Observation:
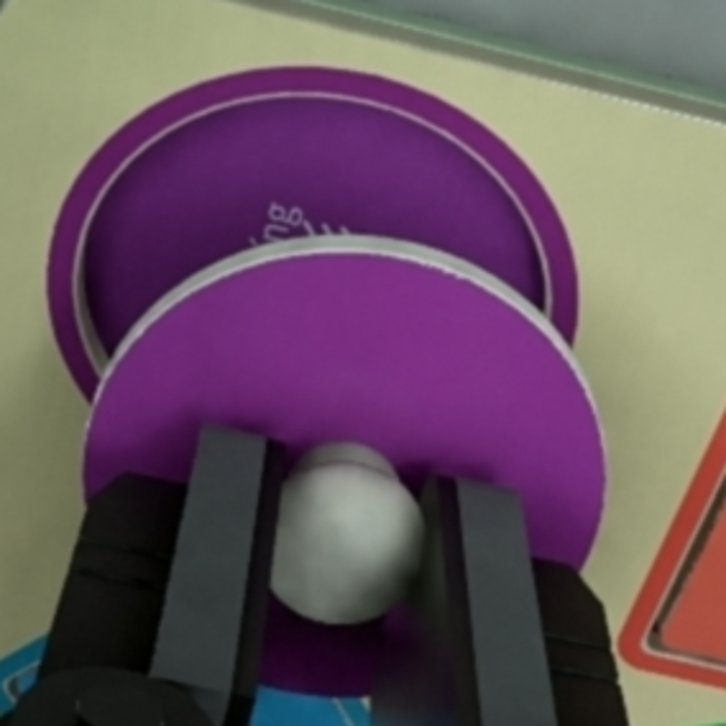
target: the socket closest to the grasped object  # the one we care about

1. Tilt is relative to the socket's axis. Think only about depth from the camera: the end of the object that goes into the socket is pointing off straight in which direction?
Away from the camera

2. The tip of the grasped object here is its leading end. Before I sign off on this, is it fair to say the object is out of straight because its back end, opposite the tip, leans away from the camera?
No

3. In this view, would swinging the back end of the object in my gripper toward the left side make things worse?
No

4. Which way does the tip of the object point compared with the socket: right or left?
Left

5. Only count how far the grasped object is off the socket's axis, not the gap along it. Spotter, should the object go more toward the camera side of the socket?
No

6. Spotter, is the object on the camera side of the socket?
Yes

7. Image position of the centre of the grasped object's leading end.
(343, 469)

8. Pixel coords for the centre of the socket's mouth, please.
(309, 309)

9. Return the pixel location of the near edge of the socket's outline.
(331, 97)

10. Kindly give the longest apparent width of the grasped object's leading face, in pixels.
515

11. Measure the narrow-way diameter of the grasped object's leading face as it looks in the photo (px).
440

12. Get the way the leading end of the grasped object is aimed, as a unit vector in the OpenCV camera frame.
[0.04, -0.51, 0.86]

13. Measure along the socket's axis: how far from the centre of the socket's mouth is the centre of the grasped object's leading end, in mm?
24.0 mm

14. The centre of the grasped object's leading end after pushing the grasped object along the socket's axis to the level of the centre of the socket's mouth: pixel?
(358, 308)

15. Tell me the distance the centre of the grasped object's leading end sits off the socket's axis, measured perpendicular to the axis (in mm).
4.5
